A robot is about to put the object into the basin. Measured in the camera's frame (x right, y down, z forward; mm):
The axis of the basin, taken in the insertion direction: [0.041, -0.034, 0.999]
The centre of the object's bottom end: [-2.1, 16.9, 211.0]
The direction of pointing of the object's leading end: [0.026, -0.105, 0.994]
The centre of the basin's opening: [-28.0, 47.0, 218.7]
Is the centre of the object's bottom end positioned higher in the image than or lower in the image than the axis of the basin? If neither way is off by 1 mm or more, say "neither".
Higher

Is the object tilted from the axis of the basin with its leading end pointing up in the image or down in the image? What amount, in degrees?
Up, 4°

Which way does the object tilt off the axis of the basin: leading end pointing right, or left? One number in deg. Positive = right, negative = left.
-1

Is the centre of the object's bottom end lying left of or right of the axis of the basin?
Right
